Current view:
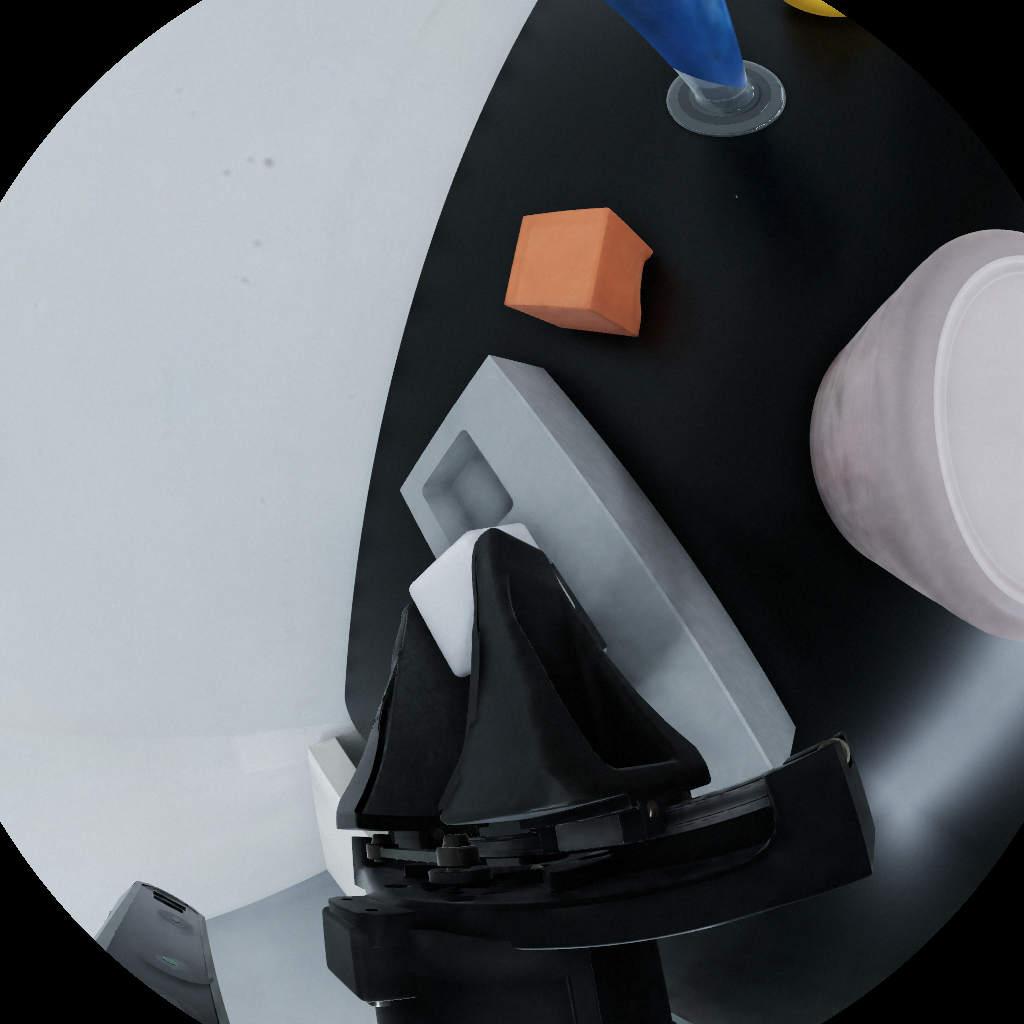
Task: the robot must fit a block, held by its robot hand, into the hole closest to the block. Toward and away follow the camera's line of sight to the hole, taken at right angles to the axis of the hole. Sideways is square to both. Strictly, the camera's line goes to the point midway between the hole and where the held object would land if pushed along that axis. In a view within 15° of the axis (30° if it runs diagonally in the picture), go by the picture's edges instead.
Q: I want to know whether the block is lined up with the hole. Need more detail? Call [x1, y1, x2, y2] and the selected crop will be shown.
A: [370, 370, 700, 700]
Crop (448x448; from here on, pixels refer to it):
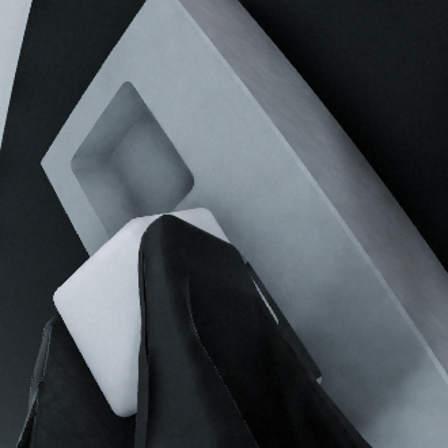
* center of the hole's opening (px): (233, 349)
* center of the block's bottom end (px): (199, 298)
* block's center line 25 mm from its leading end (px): (129, 324)
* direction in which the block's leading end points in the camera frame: [0.58, -0.06, 0.81]
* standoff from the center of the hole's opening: 8 mm
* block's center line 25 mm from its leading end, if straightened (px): (121, 328)
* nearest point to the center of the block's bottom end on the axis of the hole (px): (214, 358)
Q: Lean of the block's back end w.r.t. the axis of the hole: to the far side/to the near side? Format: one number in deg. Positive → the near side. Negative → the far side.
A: 6.3
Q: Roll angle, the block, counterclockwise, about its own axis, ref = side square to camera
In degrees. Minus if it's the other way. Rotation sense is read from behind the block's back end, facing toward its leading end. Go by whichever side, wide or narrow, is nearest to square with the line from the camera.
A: 12.3
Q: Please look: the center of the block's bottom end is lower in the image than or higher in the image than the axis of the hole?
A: higher
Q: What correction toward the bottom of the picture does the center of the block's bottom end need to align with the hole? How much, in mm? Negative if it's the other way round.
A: 15
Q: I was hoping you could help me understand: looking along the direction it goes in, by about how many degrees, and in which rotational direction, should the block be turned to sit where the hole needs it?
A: 1.8° counterclockwise
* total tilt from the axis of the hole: 6.3°
